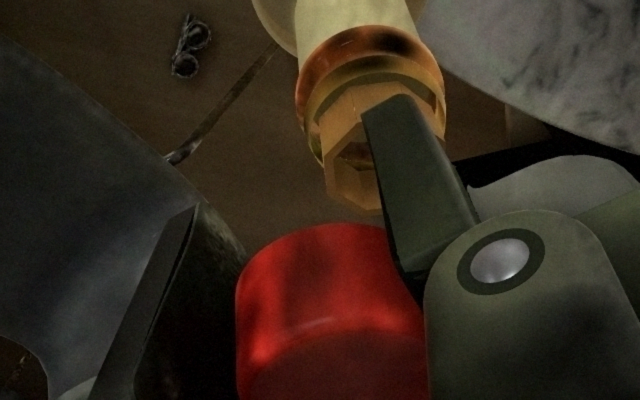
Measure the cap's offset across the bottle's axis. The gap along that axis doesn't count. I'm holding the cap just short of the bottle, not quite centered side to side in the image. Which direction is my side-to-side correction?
Rightward.
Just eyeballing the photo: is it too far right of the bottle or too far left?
It's too far left.
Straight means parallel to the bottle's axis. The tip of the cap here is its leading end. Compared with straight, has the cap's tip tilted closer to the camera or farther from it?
Closer to the camera.
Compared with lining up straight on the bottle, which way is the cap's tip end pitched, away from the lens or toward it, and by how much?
Toward the lens, 2°
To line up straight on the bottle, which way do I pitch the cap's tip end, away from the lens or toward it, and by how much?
Away from the lens, 2°
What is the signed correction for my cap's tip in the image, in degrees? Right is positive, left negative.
2°
